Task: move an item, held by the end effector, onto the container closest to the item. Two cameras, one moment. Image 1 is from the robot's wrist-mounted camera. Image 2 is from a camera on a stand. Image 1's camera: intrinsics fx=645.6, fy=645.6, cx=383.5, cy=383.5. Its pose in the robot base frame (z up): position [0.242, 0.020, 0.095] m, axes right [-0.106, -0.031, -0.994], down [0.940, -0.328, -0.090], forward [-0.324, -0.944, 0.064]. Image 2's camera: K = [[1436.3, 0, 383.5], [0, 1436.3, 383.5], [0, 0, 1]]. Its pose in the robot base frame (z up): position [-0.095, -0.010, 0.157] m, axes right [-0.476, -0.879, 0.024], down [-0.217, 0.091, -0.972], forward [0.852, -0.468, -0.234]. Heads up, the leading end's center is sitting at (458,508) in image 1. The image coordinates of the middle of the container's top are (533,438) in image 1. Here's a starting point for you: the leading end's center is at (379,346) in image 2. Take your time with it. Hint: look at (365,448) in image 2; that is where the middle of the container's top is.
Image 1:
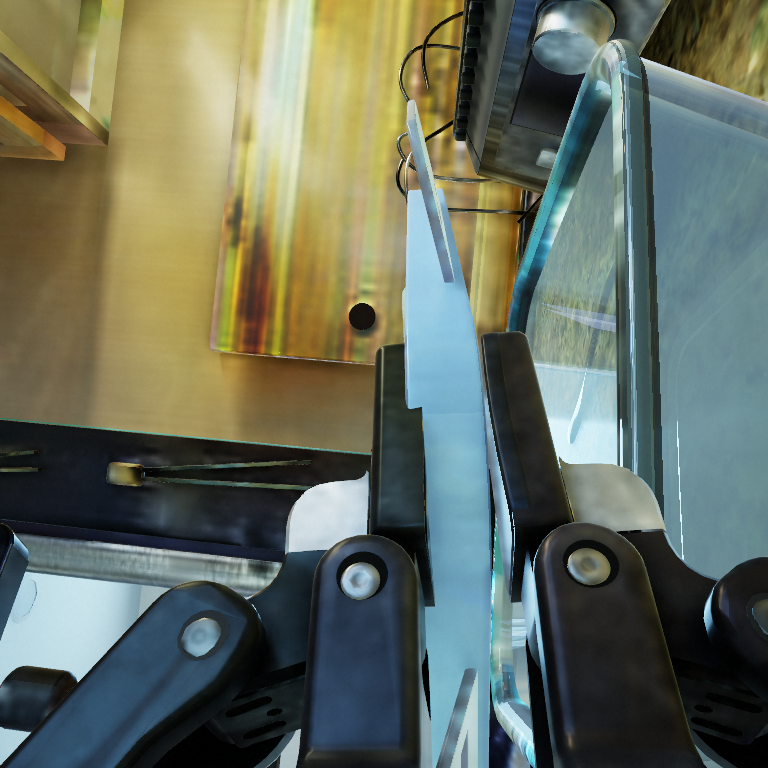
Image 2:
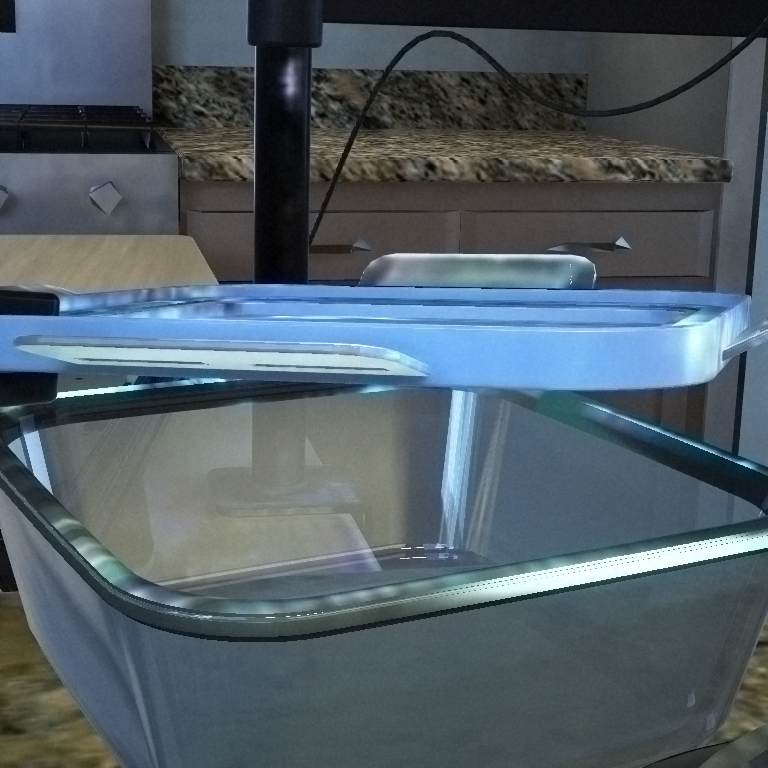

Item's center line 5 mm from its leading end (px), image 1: (441,509)
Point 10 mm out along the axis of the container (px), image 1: (498,435)
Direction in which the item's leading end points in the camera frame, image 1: [1.00, -0.04, -0.06]
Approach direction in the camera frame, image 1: [0.99, 0.09, -0.06]
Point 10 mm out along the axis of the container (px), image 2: (366,406)
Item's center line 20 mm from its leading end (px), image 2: (379,265)
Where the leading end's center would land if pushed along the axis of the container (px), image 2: (377,421)
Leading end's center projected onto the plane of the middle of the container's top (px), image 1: (522,515)

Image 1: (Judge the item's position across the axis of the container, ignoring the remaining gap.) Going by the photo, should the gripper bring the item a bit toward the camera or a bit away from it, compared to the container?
A bit toward the camera, 9.4 mm.
